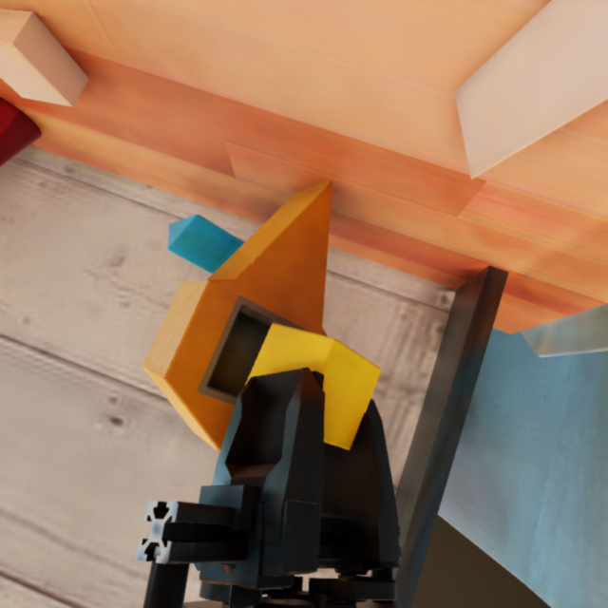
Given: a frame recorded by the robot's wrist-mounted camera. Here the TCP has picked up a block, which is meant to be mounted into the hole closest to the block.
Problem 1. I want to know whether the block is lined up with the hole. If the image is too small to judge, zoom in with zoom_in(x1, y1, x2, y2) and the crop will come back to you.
zoom_in(120, 260, 370, 510)
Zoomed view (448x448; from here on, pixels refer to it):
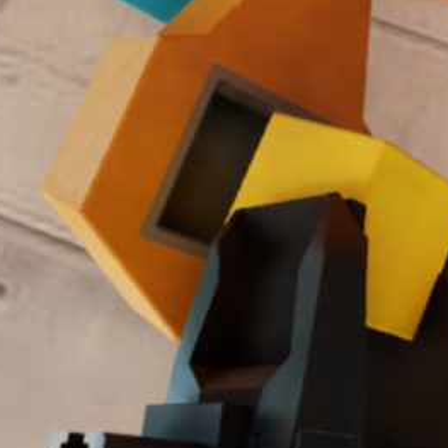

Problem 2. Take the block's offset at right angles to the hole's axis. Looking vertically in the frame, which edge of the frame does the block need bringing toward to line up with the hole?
The top edge

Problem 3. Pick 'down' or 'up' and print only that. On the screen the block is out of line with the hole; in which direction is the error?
down
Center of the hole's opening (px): x=252, y=179

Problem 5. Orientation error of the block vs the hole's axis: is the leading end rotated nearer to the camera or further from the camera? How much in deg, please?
Nearer, 11.8 degrees

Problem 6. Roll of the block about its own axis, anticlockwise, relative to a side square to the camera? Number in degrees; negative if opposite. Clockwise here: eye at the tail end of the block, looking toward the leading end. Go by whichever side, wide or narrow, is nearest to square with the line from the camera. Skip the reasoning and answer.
-3.2

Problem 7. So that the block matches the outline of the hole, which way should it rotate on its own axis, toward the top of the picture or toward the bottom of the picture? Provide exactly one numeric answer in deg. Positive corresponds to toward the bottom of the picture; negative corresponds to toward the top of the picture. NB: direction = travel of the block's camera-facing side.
+0.9
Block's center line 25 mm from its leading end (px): x=386, y=240
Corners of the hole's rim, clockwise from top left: x=219, y=77, x=335, y=137, x=283, y=274, x=154, y=227

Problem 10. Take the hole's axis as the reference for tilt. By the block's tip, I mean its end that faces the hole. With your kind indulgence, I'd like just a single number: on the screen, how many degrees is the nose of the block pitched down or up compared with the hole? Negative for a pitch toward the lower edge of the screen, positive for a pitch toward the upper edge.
+2.8°
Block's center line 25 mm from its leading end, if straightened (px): x=368, y=228
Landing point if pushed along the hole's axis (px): x=249, y=191
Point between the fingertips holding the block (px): x=350, y=226
